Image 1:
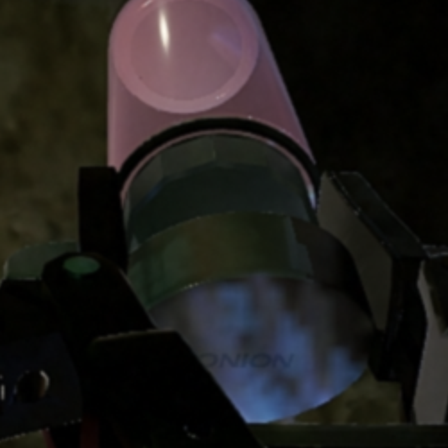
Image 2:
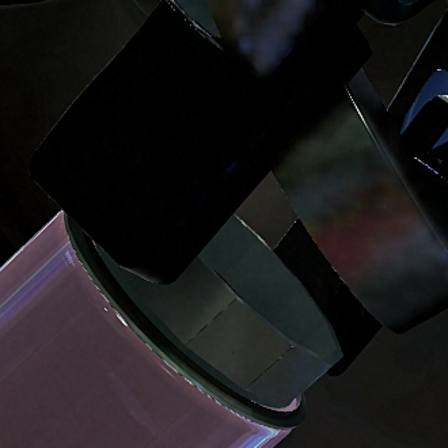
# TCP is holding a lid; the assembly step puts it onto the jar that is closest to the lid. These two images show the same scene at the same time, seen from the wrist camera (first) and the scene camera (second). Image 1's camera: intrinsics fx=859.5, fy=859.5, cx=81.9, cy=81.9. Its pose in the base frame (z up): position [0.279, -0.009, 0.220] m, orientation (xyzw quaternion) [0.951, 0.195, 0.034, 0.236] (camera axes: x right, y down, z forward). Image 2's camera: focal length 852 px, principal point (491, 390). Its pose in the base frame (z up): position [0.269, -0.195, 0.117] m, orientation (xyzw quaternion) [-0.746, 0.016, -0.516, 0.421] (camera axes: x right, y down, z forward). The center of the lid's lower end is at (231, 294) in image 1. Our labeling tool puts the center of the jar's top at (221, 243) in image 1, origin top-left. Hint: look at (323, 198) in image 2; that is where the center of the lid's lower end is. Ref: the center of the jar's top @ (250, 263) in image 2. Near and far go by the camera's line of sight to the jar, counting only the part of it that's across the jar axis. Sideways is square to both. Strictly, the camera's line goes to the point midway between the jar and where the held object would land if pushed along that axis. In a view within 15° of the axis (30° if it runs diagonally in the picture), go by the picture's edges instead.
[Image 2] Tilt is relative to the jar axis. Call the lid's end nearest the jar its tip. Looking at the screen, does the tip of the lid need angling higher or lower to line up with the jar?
Lower
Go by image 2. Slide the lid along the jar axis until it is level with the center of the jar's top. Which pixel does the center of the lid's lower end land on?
(251, 264)
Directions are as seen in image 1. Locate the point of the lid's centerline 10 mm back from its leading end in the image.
(240, 344)
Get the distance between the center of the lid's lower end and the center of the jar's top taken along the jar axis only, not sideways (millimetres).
14.0 mm
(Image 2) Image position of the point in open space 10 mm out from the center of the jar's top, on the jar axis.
(302, 216)
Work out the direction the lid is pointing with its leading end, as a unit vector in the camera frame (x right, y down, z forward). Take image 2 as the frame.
[-0.87, 0.48, 0.12]
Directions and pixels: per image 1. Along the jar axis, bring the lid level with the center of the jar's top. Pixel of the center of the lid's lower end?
(221, 244)
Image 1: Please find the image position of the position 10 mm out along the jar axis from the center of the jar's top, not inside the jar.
(228, 279)
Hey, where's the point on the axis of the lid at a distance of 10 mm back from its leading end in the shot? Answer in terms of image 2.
(385, 162)
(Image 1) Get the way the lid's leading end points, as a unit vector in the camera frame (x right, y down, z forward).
[-0.02, -0.63, 0.78]
